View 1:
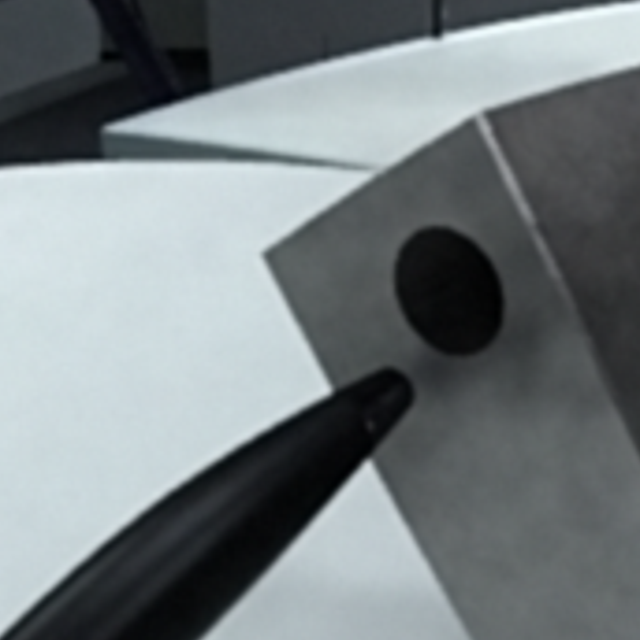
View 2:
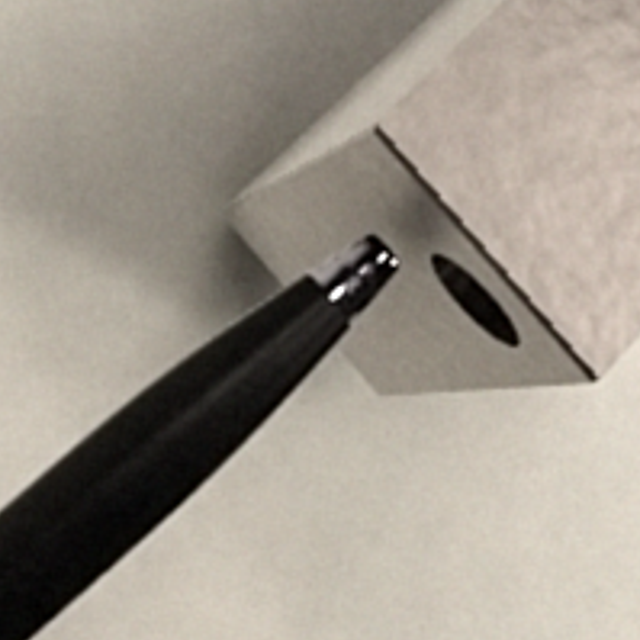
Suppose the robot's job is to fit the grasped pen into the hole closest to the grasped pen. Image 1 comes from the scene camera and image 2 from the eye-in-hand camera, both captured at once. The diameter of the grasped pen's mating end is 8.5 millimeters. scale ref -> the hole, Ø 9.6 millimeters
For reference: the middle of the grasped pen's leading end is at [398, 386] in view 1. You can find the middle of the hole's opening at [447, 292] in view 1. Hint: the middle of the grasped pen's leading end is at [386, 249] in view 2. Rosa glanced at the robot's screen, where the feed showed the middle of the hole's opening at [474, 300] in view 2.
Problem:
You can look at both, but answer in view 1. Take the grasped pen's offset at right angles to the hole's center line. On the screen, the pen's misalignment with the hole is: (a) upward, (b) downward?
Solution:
(b) downward
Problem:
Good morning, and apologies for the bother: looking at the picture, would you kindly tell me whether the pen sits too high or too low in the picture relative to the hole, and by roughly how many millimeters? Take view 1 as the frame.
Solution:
Too low, by 4.1 mm
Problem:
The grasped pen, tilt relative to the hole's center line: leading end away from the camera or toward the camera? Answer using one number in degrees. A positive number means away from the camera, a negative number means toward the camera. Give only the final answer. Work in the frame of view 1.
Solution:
-3.7
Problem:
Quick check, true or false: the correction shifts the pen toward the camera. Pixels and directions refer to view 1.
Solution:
True
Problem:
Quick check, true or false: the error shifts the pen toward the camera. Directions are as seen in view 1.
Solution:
False
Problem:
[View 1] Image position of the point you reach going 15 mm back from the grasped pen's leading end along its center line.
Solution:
[254, 503]
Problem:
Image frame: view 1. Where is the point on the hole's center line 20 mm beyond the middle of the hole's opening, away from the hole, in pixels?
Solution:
[232, 414]
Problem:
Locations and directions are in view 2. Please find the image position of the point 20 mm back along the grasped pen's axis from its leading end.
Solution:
[187, 423]
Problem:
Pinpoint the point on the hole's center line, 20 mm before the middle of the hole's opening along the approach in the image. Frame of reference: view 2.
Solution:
[289, 496]
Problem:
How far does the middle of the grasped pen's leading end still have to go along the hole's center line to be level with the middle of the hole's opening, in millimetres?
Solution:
1.5 mm
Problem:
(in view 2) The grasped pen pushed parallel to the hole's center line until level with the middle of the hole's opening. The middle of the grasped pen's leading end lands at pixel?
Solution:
[399, 236]
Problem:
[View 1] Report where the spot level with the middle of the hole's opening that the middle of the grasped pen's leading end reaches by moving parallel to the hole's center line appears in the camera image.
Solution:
[411, 378]
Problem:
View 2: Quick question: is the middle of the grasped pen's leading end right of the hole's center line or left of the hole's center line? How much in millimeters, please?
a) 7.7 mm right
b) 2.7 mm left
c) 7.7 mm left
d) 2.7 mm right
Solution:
c
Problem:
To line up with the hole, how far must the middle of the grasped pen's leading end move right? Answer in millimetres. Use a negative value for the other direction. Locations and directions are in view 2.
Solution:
+7.7
